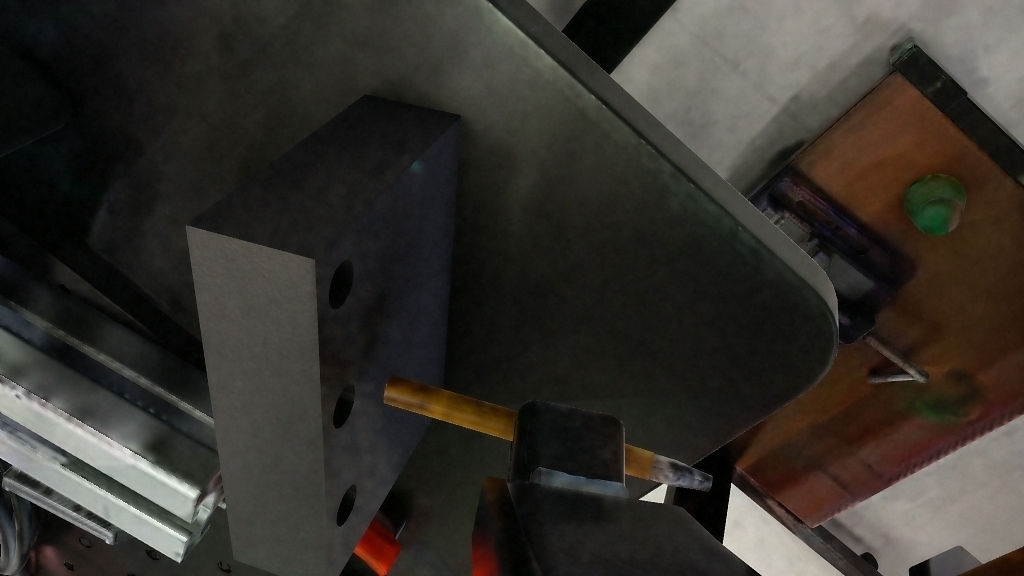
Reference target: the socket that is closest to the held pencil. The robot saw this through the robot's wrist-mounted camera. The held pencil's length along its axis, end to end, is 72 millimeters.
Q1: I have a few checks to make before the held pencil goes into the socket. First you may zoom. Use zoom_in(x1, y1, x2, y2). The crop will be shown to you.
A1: zoom_in(290, 270, 530, 510)
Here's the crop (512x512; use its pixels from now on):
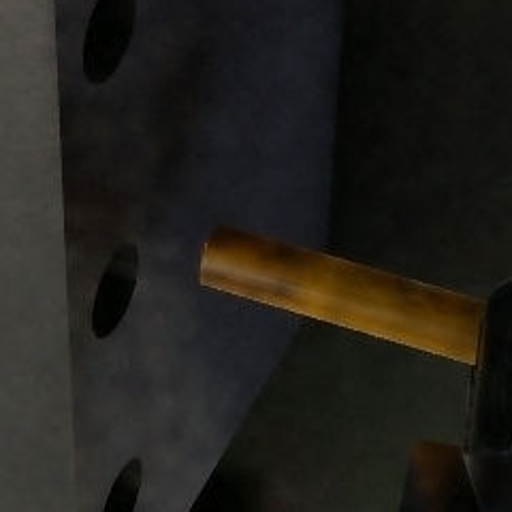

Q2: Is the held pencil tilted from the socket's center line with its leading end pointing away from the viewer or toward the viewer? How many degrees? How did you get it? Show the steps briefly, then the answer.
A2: If it were straight, the held pencil would be seen about 72° from end-on
It's seen about 79° from end-on
Its rear end leans 79 - 72 = 7° away from the viewer, so its leading end points toward the viewer
Final answer: 7 degrees toward

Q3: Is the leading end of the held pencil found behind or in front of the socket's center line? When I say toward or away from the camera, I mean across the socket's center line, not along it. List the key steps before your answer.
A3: Leading end at [201, 251], socket at [116, 290]
Gap along the axis ≈ 6.4 mm
Pushed straight in, it lands at [144, 234]
Its miss has a component of 9.8 px away from the viewer
Scale that way ≈ 3.42 px/mm
Offset = 9.8 / 3.42 = 2.9 mm
Final answer: behind

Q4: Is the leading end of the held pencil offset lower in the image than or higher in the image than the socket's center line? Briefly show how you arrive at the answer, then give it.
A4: Leading end at [201, 251], socket at [116, 290]
Gap along the axis ≈ 6.4 mm
Pushed straight in, it lands at [144, 234]
Its miss has a component of 62.0 px toward the top of the picture
Scale that way ≈ 9.99 px/mm
Offset = 62.0 / 9.99 = 6.2 mm
Final answer: higher
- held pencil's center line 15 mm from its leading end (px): [341, 292]
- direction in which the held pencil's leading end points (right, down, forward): [-0.96, -0.27, 0.08]
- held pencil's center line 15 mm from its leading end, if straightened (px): [338, 291]
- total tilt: 7 degrees
